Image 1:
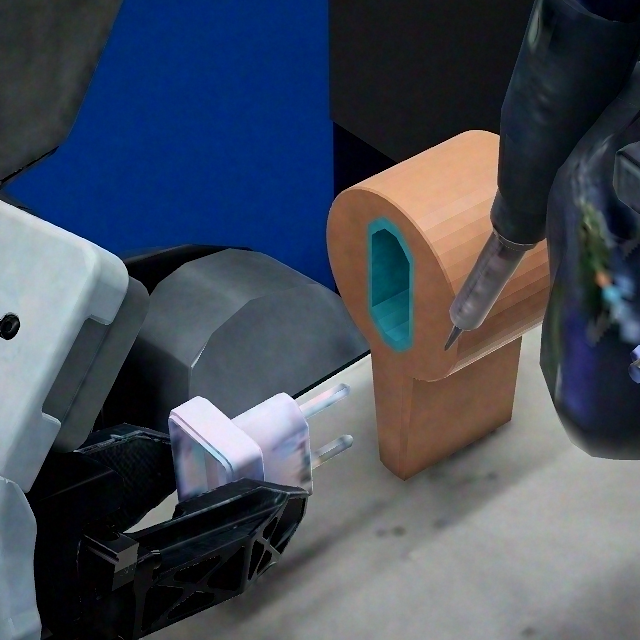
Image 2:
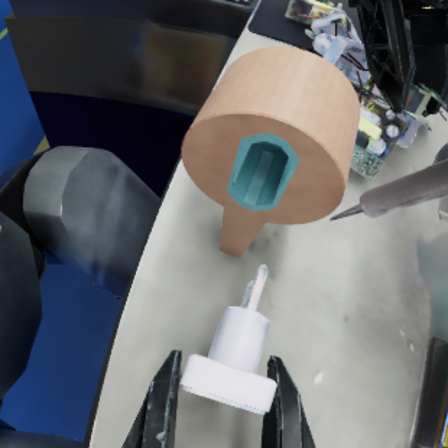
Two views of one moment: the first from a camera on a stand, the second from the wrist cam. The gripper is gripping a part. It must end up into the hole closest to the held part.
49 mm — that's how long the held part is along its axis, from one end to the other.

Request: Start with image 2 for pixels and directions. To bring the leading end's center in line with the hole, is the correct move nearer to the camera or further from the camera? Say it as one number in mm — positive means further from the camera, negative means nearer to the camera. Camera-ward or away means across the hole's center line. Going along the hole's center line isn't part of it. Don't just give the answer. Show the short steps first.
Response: Image 2: leading end at [258, 274], hole at [259, 177]
Image 1: leading end at [349, 412], hole at [390, 285]
Let g be the gap along the axis, d the offset away from image 2's camera, and s the offset to the right in image 2
s ≈ 11.0 mm
In image 2 it looks 33.6 mm out along the axis: 0.79 g + 0.62 d - 0.03 s = 33.6
In image 1 it looks 25.3 mm across the axis (down is positive): 0.73 d + 0.68 s = 25.3
Solving: g = 23.8 mm, d = 24.4 mm
Final answer: -24.4
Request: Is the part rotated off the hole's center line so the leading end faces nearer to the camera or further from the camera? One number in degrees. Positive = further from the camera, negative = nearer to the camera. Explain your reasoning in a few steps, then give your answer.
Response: If it were straight, the part would be seen about 67° from end-on
It's seen about 68° from end-on
Its tail end leans 68 - 67 = 1° further from the camera, so its leading end points nearer to the camera
Final answer: -1
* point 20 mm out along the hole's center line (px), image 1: [332, 315]
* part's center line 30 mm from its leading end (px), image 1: [260, 464]
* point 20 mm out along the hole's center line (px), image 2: [241, 223]
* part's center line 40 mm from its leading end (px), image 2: [225, 377]
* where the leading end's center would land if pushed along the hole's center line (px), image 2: [275, 222]
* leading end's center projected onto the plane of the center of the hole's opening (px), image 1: [419, 375]
